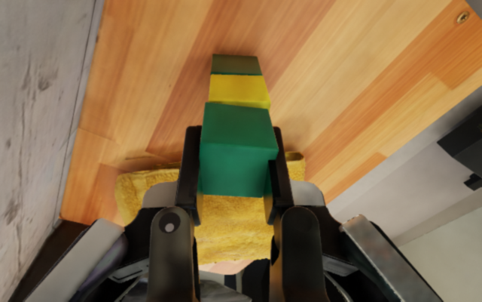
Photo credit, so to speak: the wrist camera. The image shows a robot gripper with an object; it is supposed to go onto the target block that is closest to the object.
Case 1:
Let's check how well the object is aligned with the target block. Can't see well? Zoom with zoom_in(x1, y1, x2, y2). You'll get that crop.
zoom_in(150, 100, 310, 260)
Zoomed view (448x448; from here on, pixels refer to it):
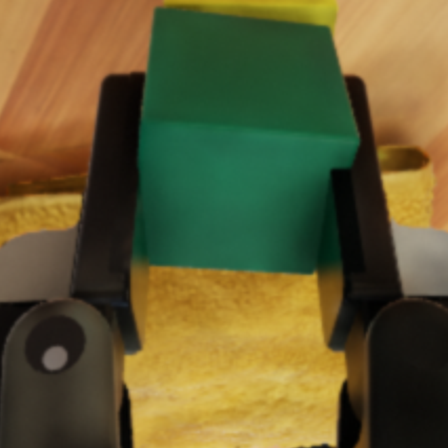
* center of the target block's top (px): (247, 77)
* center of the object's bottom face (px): (231, 86)
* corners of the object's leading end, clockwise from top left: (153, 4), (331, 24), (296, 155), (144, 142)
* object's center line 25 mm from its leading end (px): (236, 187)
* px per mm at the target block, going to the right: 5.6
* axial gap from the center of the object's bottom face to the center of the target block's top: 3 mm
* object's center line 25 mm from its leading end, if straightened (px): (237, 187)
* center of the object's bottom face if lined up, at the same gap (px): (248, 86)
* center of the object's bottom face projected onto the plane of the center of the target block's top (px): (231, 78)

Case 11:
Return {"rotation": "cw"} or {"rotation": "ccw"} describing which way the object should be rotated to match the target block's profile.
{"rotation": "ccw"}

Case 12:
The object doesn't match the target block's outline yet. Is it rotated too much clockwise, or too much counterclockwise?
It's rotated too much clockwise.

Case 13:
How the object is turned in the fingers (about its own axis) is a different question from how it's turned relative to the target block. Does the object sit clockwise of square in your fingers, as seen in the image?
Yes

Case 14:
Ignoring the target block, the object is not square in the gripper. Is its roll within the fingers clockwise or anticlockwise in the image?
Clockwise

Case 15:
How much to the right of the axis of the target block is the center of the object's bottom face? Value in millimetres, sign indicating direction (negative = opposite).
-3

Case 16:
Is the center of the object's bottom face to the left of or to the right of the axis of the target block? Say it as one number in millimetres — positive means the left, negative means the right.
3

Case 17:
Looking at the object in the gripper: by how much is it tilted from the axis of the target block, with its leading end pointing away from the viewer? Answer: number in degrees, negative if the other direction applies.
0

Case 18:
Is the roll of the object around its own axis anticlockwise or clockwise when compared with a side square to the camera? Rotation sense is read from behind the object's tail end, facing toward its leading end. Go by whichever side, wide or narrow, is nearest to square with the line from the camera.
clockwise
